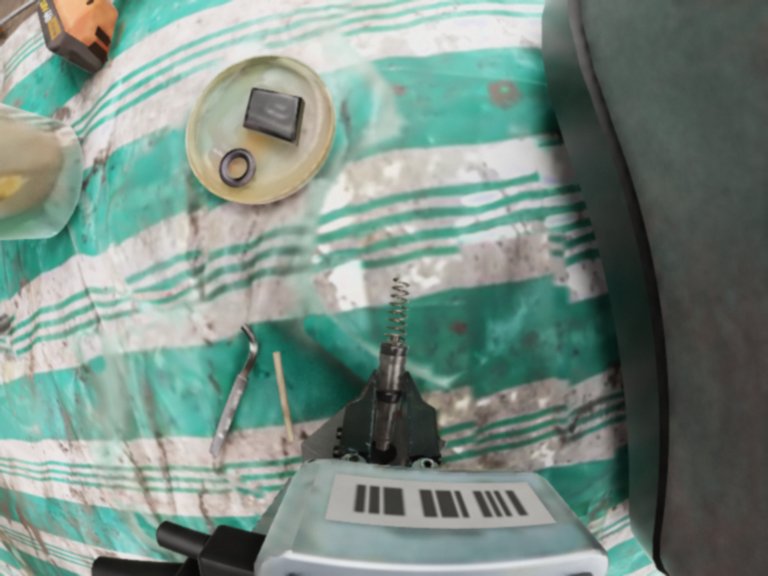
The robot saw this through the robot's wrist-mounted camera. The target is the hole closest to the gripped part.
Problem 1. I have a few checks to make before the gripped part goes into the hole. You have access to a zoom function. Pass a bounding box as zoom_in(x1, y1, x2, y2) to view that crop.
zoom_in(310, 360, 440, 490)
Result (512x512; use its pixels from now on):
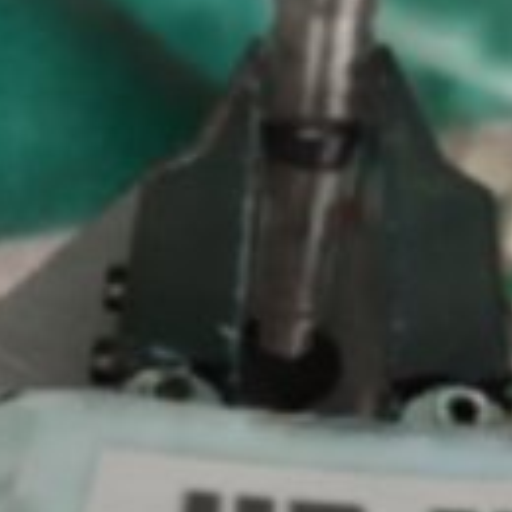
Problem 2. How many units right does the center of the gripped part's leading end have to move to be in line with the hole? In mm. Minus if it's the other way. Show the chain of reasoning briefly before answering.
Leading end at (284, 345), hole at (279, 361)
Gap along the axis ≈ 3.3 mm
Pushed straight in, it lands at (282, 360)
Its miss has a component of 2.7 px right
Scale that way ≈ 7.48 px/mm
Offset = 2.7 / 7.48 = 0.4 mm
Final answer: -0.4
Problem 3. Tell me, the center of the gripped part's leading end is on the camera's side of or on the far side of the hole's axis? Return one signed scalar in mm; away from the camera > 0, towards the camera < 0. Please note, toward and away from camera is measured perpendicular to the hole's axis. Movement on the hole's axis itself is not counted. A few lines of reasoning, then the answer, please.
Leading end at (284, 345), hole at (279, 361)
Gap along the axis ≈ 3.3 mm
Pushed straight in, it lands at (282, 360)
Its miss has a component of 1.4 px away from the camera
Scale that way ≈ 5.58 px/mm
Offset = 1.4 / 5.58 = 0.3 mm
Final answer: 0.3
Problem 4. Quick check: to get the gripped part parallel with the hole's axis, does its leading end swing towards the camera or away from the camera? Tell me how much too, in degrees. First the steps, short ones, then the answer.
Leading end at (284, 345)
30 mm back along its center line: (309, 136)
If it were straight, that would be at (307, 186)
The difference has a component of 64.5 px away from the camera
At about 5.4 px/mm, that's 64.5 / 5.4 = 11.9 mm
Its back end leans asin(11.9 / 30) = 23° that way, so its leading end points towards the camera
Final answer: 23 degrees away
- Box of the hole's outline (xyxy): [215, 314, 342, 410]
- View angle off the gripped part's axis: 64 degrees
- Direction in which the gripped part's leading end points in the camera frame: [-0.11, 0.99, 0.03]
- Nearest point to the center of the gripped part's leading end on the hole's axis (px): (281, 346)
